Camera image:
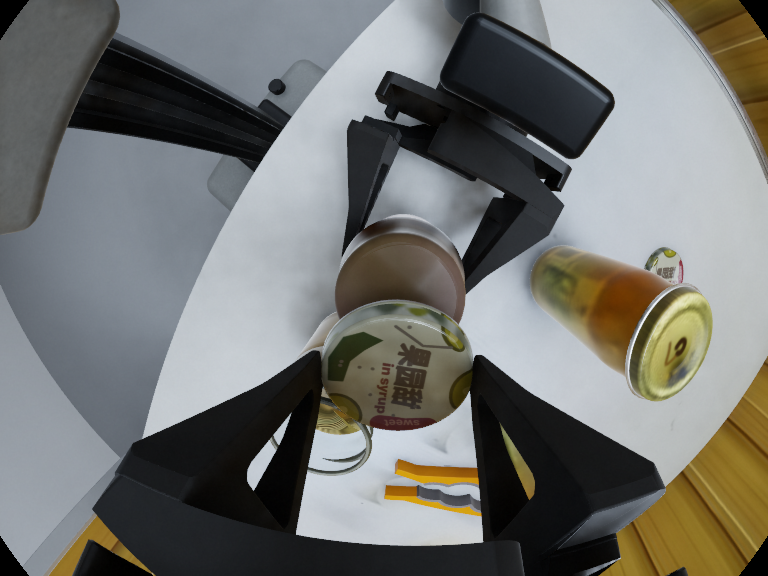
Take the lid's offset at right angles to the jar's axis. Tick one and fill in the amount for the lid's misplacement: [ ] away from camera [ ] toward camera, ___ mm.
Away from camera, 23.2 mm
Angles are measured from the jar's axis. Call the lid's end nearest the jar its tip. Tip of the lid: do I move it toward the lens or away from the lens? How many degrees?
Away from the lens, 9°
